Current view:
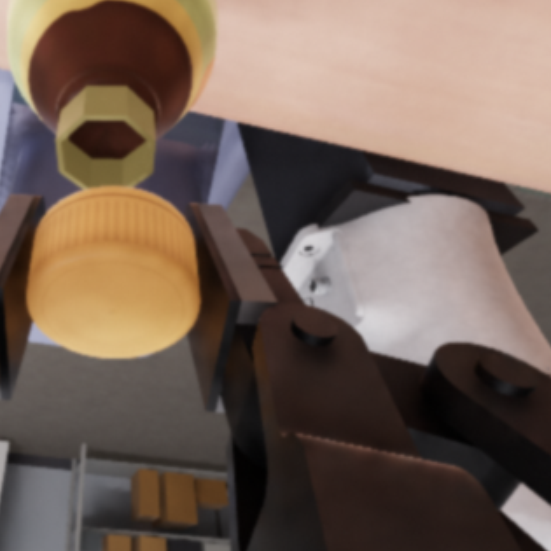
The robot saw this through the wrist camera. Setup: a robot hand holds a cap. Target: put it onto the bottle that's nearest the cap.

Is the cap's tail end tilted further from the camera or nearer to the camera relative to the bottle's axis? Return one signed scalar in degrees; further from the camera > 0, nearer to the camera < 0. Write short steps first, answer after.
If it were straight, the cap would be seen about 50° from end-on
It's seen about 43° from end-on
Its tail end leans 50 - 43 = 7° nearer to the camera, so its leading end points further from the camera
Answer: -7
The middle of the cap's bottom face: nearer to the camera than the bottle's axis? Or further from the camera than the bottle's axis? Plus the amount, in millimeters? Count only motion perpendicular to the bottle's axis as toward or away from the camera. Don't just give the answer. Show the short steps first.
Leading end at (113, 248), bottle at (105, 157)
Gap along the axis ≈ 31.2 mm
Pushed straight on, it lands at (116, 151)
Its miss has a component of 6.2 px nearer to the camera
Scale that way ≈ 3.17 px/mm
Offset = 6.2 / 3.17 = 2.0 mm
Answer: nearer, 2.0 mm
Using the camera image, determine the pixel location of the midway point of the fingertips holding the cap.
(112, 252)
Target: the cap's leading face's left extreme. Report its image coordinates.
(35, 244)
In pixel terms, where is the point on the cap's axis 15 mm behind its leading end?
(111, 306)
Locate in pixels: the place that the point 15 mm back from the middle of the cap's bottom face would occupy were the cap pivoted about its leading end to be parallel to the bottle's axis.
(111, 312)
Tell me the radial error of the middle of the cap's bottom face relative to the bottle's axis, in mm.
3.4 mm
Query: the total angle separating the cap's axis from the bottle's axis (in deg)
8°
